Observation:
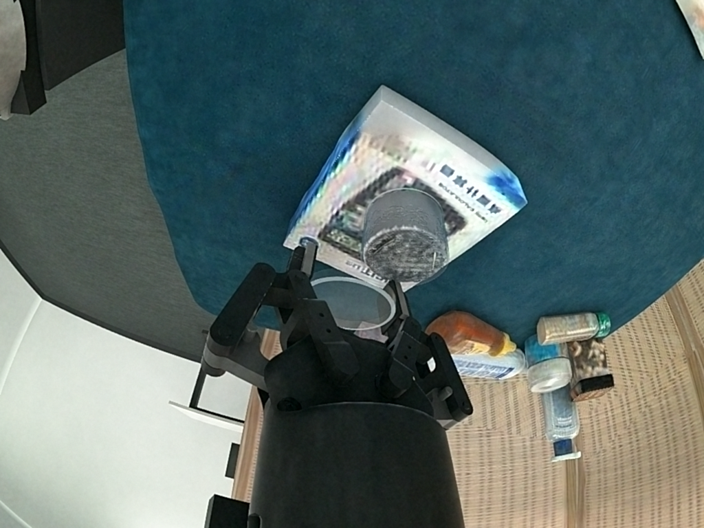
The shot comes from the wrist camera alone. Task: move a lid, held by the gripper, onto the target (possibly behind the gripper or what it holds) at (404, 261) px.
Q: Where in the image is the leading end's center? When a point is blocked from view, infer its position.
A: (348, 298)
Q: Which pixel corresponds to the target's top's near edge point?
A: (410, 228)
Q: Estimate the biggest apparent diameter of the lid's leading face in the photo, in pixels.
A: 94 px
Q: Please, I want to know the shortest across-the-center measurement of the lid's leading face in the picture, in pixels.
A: 52 px
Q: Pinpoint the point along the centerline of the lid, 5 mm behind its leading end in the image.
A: (347, 304)
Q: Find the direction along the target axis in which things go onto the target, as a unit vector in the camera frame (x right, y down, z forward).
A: [0.10, -0.77, 0.63]
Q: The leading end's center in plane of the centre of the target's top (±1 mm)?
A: no
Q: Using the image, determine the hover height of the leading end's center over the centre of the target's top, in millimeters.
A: 23.5 mm
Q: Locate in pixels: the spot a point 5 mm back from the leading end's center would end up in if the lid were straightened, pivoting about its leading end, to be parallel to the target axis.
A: (347, 304)
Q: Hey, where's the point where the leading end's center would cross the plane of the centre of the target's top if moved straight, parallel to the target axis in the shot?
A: (352, 268)
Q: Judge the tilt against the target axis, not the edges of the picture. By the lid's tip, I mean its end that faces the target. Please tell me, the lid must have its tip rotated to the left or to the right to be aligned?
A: To the left.
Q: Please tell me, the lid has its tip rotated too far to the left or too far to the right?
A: Too far to the right.
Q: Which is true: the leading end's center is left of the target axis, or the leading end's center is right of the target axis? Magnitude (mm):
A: left, 34.1 mm
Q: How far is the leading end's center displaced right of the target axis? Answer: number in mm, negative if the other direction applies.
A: -34.1
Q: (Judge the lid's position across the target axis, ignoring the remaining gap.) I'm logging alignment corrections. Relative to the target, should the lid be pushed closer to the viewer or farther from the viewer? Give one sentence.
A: It should be pushed closer to the viewer.
